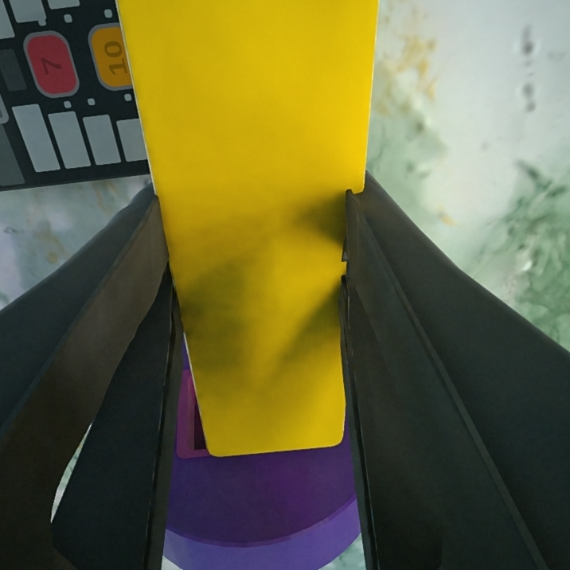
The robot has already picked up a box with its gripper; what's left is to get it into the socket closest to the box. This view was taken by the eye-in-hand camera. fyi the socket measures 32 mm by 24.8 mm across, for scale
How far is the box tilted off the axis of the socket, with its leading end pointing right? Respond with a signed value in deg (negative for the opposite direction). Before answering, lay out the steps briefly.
Leading end at (270, 411)
50 mm back along its center line: (260, 239)
If it were straight, that would be at (251, 236)
The difference has a component of 7.5 px right
At about 5.83 px/mm, that's 7.5 / 5.83 = 1.3 mm
Its tail end leans asin(1.3 / 50) = 1° that way, so its leading end points left
So: -1
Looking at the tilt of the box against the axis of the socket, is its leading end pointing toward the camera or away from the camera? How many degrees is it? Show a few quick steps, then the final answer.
If it were straight, the box would be seen about 36° from end-on
It's seen about 35° from end-on
Its tail end leans 36 - 35 = 1° toward the camera, so its leading end points away from the camera
So: 1° away
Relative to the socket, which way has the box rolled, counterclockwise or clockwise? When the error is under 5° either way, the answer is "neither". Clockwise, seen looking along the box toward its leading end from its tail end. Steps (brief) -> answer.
Across its leading end, its midline runs from (208, 416) to (333, 405)
Matched to the socket, that would run from (208, 417) to (333, 405)
So it's rolled about 0°
So: neither
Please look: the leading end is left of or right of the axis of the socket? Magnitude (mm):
6.0 mm right
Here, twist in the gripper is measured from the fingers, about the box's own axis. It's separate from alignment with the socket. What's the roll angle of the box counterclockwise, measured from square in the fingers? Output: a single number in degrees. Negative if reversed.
6
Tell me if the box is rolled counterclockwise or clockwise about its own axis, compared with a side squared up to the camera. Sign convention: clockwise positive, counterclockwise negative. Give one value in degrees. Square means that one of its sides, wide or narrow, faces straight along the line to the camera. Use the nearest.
-3
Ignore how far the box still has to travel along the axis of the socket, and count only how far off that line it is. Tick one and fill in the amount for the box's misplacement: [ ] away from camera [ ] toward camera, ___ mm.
Toward camera, 16.7 mm
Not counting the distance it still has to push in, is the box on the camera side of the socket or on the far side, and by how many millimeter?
On the camera side, 16.7 mm.
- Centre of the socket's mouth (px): (245, 404)
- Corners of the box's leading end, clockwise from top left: (207, 378), (324, 367), (342, 448), (209, 460)
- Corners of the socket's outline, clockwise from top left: (188, 375), (297, 362), (311, 437), (186, 450)
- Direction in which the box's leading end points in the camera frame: [0.08, 0.76, 0.65]
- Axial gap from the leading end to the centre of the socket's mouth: 18.5 mm
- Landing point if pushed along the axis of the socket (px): (275, 455)
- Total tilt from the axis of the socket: 2°
